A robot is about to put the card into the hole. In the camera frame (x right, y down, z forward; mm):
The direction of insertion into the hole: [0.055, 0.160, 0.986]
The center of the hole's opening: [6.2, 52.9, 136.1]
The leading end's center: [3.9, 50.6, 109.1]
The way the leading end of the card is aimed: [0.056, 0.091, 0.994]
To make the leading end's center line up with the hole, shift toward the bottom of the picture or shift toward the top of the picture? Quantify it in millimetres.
2.0 mm up
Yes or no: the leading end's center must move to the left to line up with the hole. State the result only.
no
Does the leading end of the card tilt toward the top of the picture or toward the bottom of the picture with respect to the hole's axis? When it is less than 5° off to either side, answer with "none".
none
